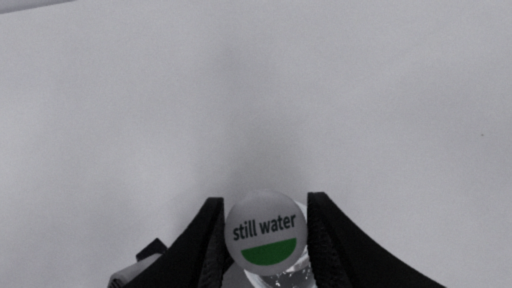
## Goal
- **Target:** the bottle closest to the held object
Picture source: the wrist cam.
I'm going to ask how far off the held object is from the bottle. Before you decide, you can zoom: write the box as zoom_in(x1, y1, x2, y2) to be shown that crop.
zoom_in(190, 108, 370, 288)
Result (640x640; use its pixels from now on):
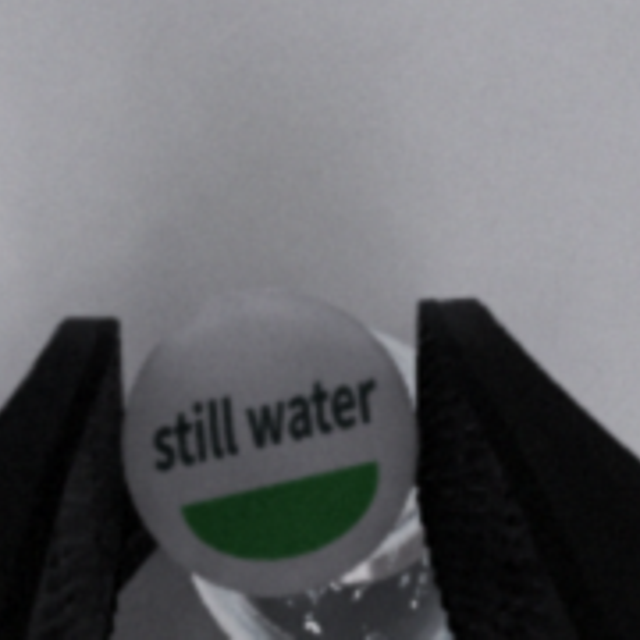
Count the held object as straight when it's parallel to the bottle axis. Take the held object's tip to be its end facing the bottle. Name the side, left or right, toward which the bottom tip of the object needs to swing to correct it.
right
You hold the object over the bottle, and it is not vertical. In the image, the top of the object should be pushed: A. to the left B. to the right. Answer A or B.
A
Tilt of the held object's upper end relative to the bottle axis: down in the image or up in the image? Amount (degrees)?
down, 16°
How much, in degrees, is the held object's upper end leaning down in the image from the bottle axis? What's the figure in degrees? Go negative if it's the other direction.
16
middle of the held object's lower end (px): (267, 429)
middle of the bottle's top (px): (337, 427)
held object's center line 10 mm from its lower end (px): (269, 438)
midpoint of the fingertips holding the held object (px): (267, 390)
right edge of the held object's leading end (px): (405, 425)
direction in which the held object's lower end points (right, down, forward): [0.00, 0.16, 0.99]
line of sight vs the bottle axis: 10°
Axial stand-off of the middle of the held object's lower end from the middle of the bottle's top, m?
Can't tell exactly when looking along the axis: probably 0.000 to 0.009 m. A look from the side would settle it.
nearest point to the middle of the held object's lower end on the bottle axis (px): (337, 418)
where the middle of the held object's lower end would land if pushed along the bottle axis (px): (270, 437)
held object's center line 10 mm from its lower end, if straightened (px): (260, 412)
